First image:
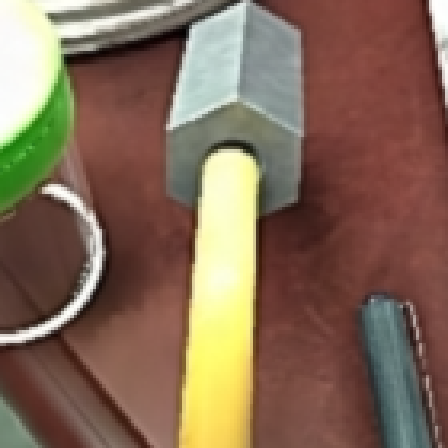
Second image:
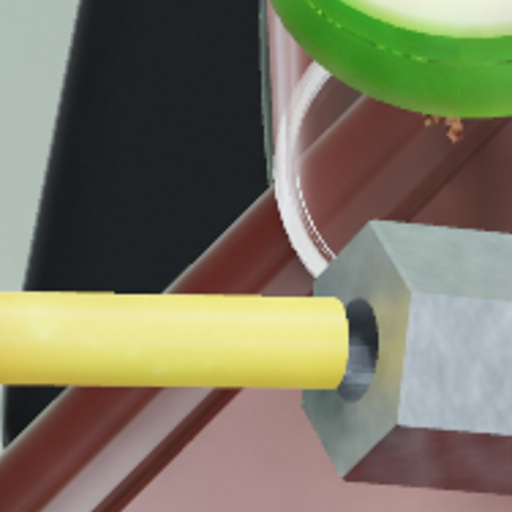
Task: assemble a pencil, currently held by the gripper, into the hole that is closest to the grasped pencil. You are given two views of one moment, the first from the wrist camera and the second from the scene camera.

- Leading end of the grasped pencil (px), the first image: (230, 171)
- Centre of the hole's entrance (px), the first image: (233, 166)
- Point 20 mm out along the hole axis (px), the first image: (227, 224)
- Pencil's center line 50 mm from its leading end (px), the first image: (218, 383)
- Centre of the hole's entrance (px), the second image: (355, 350)
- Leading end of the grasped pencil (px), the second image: (333, 343)
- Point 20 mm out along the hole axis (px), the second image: (179, 333)
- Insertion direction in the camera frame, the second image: [0.91, 0.08, 0.41]
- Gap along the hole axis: 2.7 mm
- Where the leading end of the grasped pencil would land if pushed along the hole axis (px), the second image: (356, 345)
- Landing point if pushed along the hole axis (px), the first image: (231, 163)
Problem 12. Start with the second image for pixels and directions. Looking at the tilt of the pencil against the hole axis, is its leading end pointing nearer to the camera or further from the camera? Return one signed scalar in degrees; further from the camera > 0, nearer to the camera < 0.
-6
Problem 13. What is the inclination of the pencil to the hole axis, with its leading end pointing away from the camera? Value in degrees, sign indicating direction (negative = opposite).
-6
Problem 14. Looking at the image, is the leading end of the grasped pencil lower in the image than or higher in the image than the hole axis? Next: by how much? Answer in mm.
Higher, 0.5 mm
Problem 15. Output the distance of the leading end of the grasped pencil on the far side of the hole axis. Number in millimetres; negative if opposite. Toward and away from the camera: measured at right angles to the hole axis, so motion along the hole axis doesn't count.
-0.2
